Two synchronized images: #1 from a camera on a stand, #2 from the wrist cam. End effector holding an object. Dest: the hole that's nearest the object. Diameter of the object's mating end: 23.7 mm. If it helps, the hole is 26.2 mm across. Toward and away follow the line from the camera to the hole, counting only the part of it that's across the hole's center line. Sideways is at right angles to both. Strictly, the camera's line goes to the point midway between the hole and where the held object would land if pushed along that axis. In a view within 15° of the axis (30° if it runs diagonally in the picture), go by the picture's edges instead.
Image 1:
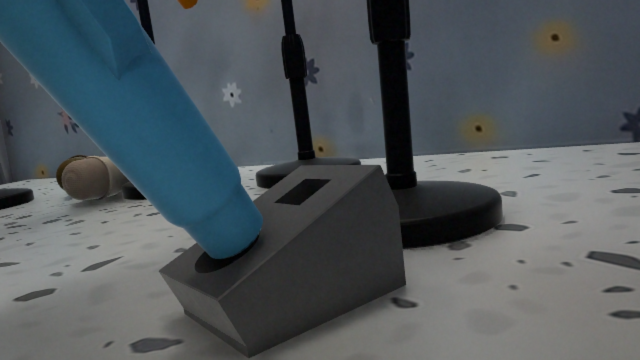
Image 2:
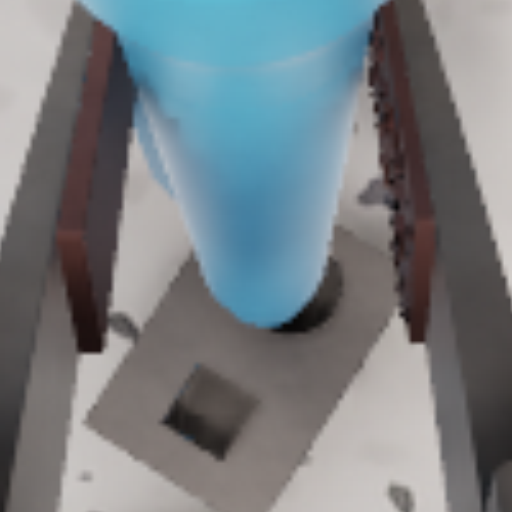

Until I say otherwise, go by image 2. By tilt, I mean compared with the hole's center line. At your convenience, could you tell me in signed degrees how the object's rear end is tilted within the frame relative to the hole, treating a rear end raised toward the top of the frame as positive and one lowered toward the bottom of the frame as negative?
+11°

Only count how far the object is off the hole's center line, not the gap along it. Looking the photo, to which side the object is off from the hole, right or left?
Left

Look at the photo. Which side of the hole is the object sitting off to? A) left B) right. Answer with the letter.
A
